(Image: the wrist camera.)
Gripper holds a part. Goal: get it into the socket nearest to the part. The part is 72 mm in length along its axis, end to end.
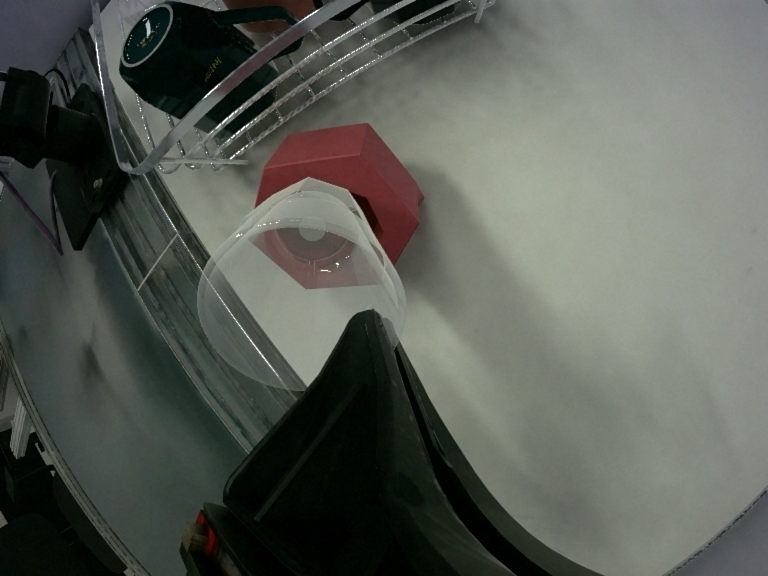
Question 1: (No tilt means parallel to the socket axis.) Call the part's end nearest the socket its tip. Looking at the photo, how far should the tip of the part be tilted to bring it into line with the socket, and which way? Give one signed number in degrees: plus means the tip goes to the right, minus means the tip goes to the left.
4°
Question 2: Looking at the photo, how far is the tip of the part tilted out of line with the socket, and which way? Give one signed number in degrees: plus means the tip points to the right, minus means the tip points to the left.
-4°
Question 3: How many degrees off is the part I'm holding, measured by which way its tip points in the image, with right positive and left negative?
-4°
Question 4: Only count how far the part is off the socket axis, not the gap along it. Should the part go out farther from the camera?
Yes
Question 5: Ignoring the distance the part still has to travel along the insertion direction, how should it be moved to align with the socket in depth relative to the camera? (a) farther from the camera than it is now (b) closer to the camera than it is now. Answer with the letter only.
a
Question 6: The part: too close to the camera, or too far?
Too close
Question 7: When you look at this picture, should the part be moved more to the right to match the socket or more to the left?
right
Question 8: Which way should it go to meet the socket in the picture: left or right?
Right
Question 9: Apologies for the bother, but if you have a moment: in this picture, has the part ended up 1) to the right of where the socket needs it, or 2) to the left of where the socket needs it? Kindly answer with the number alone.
2
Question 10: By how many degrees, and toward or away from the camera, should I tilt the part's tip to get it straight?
13 degrees, toward the camera.
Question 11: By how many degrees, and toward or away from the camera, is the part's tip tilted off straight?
13 degrees, away from the camera.
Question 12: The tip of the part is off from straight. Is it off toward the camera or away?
away
